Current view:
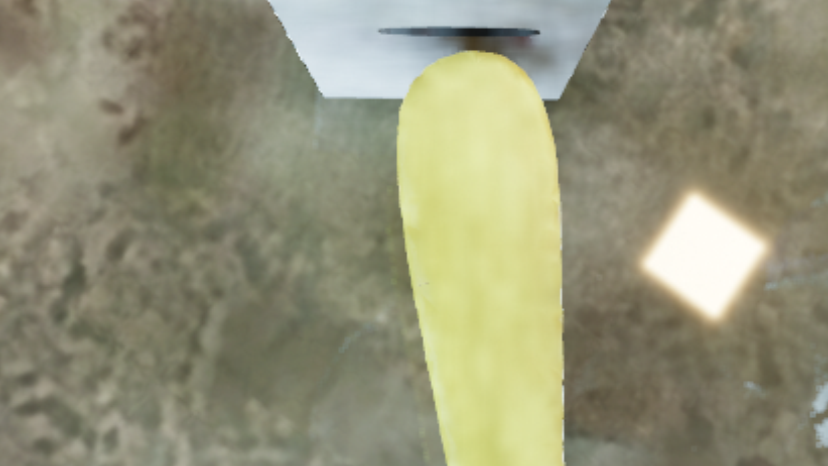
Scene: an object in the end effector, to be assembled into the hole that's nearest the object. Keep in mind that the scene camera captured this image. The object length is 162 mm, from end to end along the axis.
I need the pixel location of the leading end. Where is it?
(464, 51)
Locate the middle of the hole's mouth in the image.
(459, 31)
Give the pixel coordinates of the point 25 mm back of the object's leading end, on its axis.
(486, 228)
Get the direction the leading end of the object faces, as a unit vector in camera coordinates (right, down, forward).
[-0.12, -0.98, 0.13]
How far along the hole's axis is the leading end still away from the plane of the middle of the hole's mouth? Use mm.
2.9 mm
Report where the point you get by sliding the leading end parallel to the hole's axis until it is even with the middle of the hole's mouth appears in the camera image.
(464, 31)
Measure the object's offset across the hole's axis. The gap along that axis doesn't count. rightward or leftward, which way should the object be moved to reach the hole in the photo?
leftward
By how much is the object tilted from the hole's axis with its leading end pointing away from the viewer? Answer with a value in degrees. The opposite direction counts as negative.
-1
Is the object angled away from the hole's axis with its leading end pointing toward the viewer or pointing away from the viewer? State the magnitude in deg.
1° toward
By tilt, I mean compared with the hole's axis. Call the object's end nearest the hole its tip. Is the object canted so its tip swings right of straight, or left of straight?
Left
